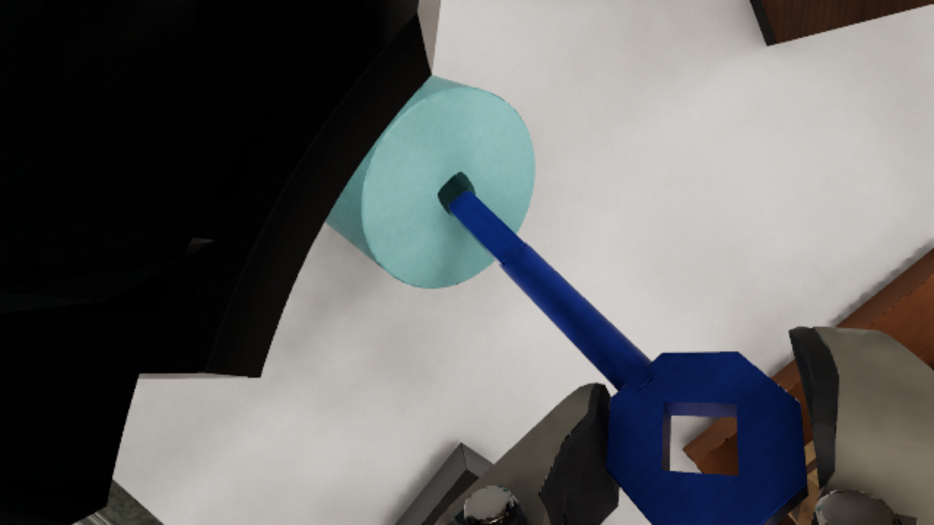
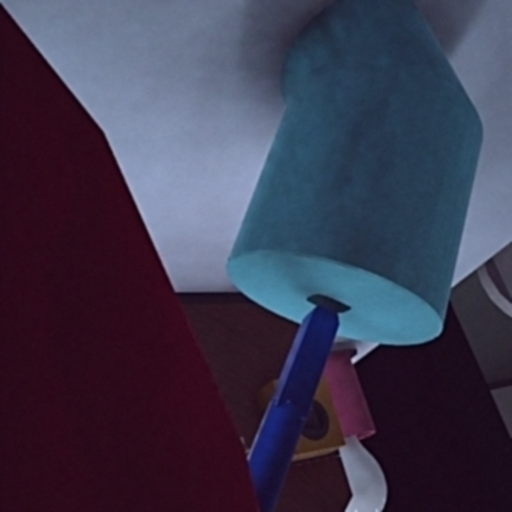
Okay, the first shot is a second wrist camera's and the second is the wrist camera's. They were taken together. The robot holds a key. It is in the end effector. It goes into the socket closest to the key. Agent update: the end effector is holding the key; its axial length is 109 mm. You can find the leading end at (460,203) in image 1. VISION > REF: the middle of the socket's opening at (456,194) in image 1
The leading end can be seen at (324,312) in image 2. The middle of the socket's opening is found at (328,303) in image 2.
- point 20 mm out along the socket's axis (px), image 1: (499,216)
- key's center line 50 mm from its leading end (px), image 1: (566,308)
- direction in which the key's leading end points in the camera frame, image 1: [-0.50, -0.55, 0.67]
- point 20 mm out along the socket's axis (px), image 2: (307,373)
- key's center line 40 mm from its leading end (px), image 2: (270,455)
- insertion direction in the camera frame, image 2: [0.32, -0.88, 0.34]
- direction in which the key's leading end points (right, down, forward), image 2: [0.37, -0.78, 0.51]
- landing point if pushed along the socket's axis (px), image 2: (327,301)
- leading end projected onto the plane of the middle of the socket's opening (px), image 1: (454,200)
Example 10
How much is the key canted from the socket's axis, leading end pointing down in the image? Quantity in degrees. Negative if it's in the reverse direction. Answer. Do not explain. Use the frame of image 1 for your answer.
-11.4
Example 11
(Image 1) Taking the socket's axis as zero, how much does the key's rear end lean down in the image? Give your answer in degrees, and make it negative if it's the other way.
11.4
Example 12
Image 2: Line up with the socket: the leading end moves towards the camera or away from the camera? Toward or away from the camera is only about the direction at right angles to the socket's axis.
away
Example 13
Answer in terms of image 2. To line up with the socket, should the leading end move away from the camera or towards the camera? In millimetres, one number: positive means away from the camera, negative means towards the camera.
1.8
